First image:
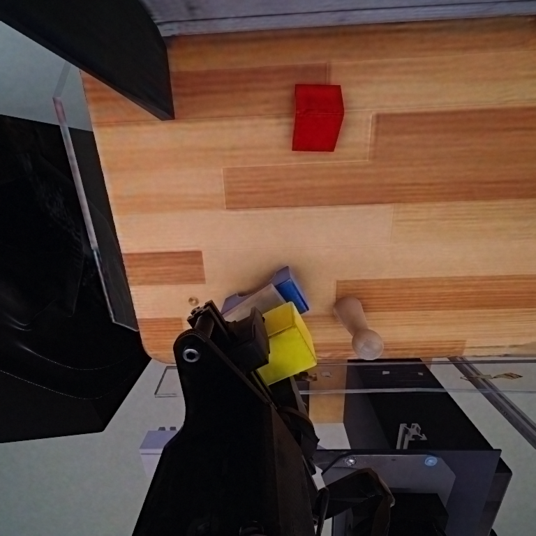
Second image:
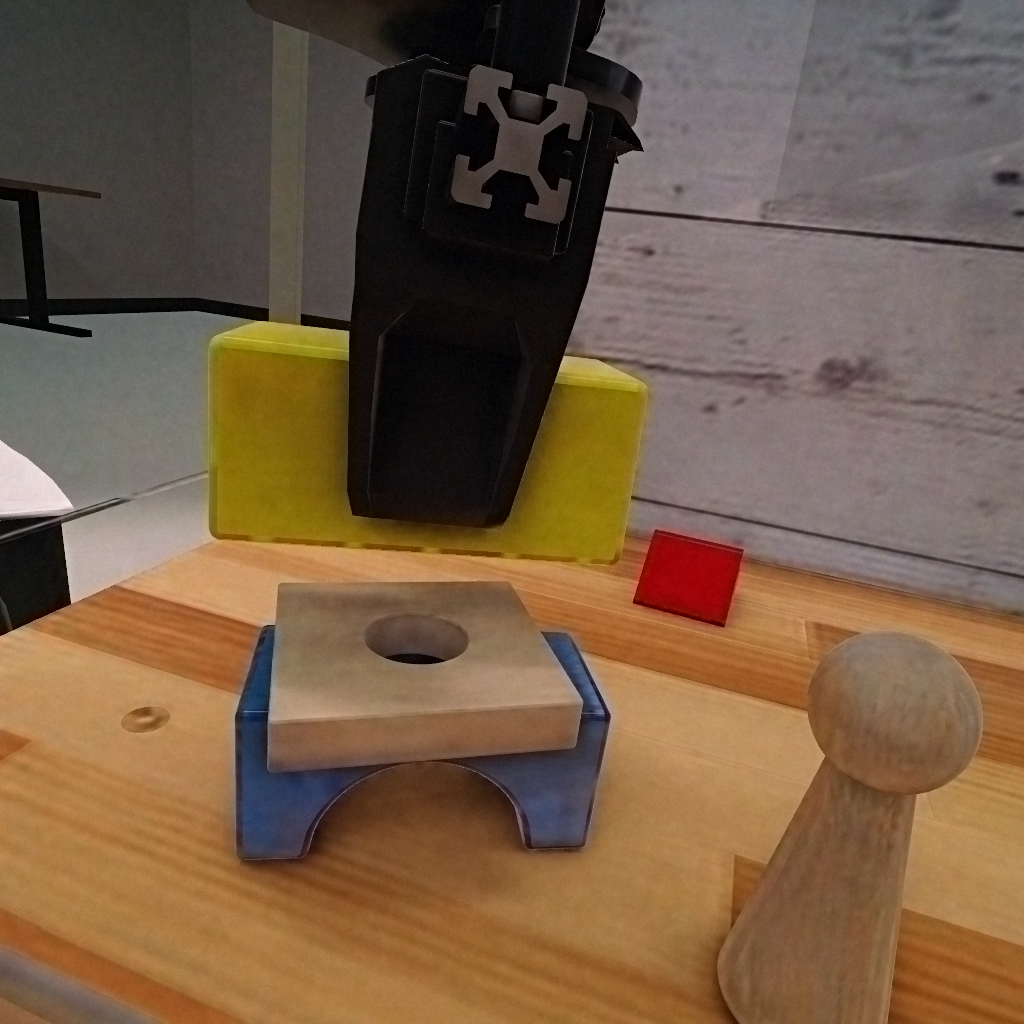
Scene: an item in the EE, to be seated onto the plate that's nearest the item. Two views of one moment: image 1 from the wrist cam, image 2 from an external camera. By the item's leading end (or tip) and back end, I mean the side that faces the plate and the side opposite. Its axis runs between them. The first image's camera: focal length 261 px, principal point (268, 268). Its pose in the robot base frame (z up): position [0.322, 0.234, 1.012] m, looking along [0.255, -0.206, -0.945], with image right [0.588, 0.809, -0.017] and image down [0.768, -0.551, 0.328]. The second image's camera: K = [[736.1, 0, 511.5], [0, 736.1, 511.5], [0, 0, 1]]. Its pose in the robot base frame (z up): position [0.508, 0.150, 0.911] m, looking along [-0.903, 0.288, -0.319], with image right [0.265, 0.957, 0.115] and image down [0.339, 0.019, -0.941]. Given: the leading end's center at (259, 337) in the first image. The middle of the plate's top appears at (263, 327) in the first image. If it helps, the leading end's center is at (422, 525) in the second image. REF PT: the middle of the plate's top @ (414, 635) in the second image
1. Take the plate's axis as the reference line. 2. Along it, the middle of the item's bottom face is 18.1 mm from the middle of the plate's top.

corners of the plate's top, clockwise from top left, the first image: (219, 321), (271, 287), (307, 332), (256, 363)
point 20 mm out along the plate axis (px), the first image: (262, 344)
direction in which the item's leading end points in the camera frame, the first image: [0.02, -0.30, 0.95]
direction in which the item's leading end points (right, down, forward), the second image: [-0.12, 0.95, 0.30]
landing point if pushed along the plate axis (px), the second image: (414, 623)
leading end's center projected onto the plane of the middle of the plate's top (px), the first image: (260, 322)
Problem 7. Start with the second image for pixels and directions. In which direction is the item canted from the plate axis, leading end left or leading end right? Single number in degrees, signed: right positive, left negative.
-1
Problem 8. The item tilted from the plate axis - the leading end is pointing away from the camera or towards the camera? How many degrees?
towards, 1°
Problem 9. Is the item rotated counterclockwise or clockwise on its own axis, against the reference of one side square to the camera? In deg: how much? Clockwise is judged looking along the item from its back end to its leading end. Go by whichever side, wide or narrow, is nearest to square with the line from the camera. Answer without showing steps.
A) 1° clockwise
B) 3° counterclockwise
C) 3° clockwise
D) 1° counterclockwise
B
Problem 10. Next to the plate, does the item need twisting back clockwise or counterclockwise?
counterclockwise
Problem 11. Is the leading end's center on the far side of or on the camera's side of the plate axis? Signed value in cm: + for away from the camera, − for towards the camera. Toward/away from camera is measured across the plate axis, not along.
0.4
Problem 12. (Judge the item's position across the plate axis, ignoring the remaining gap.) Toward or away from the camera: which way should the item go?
Toward the camera
